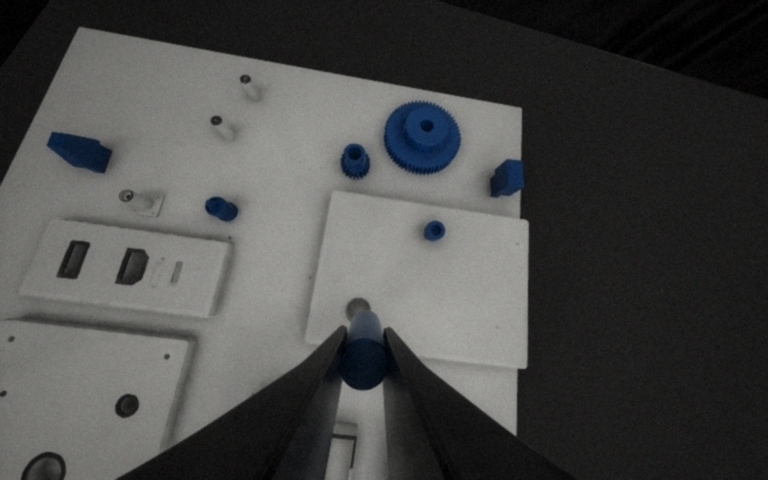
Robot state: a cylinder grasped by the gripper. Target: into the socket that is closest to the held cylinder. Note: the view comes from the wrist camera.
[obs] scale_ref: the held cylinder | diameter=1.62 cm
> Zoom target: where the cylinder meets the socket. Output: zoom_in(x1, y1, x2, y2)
zoom_in(290, 270, 390, 370)
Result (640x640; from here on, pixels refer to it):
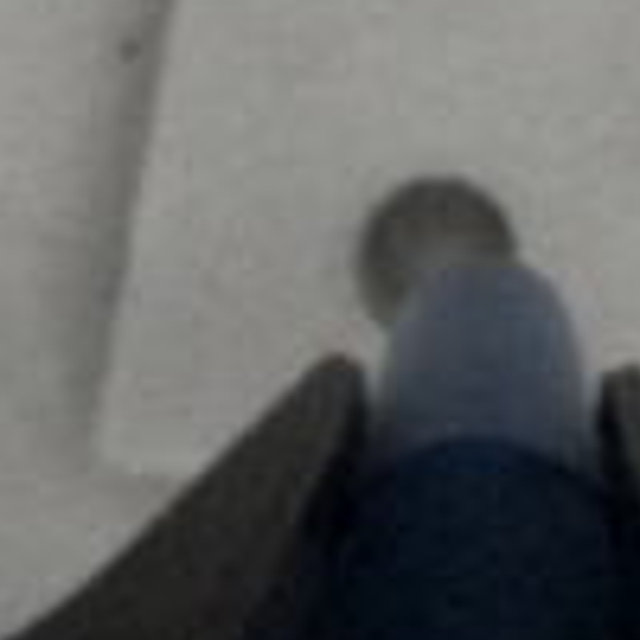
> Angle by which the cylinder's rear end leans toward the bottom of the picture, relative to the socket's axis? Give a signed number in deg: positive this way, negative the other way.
4
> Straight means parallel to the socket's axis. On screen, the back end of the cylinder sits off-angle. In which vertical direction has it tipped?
Down
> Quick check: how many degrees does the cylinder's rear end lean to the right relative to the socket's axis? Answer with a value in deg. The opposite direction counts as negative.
-1
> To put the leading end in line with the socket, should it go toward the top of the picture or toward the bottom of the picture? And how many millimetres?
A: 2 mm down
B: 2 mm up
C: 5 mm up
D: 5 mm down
C
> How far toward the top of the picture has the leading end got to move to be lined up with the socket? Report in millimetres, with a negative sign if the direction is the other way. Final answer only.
5
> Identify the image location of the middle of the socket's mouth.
(435, 260)
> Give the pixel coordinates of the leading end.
(483, 355)
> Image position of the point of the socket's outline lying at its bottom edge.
(433, 345)
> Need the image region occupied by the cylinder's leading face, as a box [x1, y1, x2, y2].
[387, 256, 579, 455]
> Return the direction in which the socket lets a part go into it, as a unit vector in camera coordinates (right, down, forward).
[-0.08, 0.19, 0.98]
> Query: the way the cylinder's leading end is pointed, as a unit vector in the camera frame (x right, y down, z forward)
[-0.07, 0.12, 0.99]
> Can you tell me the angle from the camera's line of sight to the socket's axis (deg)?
6 deg
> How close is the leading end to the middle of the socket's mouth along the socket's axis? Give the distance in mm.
Unclear from nearly end-on: probably 24 to 41 mm. A look from the side would settle it.
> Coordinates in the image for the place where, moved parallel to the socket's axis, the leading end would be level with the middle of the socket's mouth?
(483, 305)
